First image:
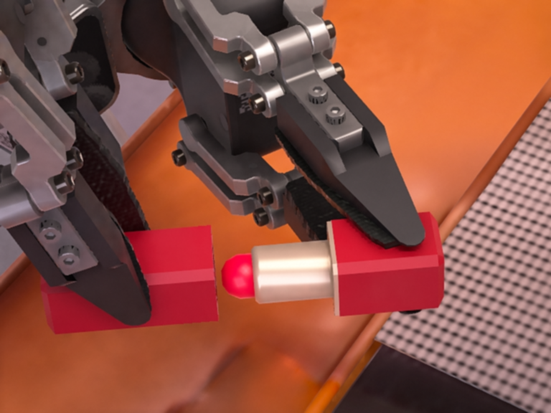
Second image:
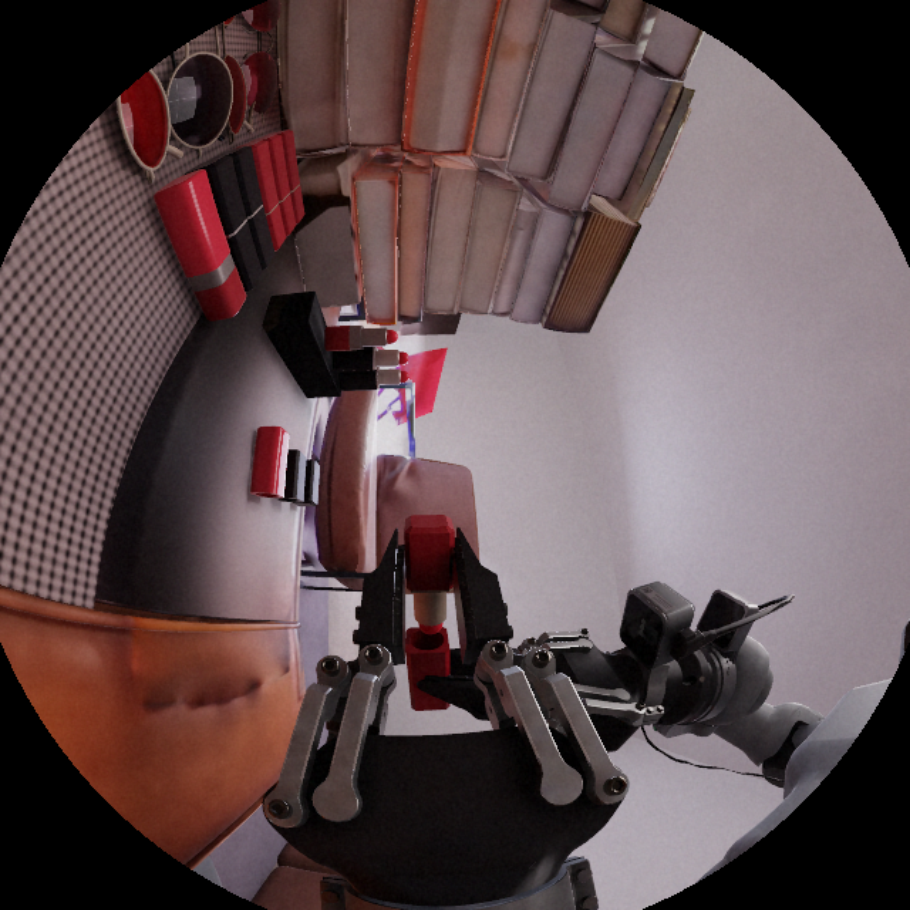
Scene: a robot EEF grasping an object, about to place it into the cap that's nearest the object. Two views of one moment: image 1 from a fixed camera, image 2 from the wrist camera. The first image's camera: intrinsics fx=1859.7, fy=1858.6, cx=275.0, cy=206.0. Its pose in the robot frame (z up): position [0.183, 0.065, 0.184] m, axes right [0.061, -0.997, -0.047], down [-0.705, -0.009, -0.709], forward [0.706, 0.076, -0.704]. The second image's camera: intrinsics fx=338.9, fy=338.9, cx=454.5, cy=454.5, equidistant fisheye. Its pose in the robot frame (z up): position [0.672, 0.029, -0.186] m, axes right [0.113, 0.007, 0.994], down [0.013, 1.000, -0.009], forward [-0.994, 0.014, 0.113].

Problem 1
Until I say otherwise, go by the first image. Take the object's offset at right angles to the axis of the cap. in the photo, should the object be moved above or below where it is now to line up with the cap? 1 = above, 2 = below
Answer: 1
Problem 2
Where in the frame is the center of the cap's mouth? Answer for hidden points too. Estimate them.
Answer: [214, 272]
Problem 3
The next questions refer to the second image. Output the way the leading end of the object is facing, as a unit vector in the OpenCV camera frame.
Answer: [-0.01, 0.99, 0.14]
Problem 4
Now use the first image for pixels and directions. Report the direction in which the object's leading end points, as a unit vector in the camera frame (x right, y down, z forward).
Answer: [-1.00, 0.09, -0.02]
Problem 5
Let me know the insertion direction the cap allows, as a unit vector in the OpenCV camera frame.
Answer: [-1.00, 0.08, -0.02]
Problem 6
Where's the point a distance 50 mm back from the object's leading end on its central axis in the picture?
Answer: [406, 262]
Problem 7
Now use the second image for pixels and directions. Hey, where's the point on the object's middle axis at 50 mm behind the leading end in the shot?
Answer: [429, 540]
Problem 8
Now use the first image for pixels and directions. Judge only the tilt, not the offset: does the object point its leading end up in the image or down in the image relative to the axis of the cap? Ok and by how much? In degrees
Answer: 0°
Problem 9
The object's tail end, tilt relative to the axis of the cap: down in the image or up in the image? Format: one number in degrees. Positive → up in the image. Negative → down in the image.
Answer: 0
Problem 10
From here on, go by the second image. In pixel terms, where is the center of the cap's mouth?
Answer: [427, 639]
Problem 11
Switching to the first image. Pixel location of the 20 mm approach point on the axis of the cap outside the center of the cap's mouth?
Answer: [288, 266]
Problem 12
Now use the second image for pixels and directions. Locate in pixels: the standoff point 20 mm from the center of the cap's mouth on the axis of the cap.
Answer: [425, 606]
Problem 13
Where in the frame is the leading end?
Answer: [430, 631]
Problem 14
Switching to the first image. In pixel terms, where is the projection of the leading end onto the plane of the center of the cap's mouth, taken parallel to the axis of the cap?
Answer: [214, 278]
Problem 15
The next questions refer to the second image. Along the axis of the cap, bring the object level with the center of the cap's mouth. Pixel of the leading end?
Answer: [431, 634]
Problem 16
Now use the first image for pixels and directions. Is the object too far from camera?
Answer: No
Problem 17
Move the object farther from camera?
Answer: Yes
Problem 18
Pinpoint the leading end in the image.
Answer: [221, 278]
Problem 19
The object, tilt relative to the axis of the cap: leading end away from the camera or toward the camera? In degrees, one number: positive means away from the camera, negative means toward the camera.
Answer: 0
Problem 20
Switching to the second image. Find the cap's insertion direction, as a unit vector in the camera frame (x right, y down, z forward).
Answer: [-0.01, 0.99, 0.14]
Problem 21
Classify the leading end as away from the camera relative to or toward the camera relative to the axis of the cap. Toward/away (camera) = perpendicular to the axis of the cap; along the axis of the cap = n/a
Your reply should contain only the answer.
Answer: Away
